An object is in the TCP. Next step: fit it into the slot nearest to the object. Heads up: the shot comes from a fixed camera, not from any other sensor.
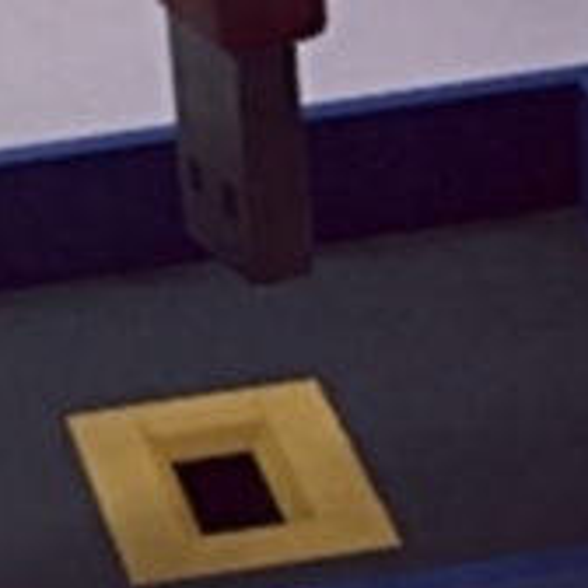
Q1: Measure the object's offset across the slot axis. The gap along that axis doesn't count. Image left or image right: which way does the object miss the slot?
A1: Image right

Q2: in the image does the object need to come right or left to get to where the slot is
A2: left

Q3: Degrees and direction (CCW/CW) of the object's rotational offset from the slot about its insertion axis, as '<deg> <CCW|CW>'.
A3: 12 CCW
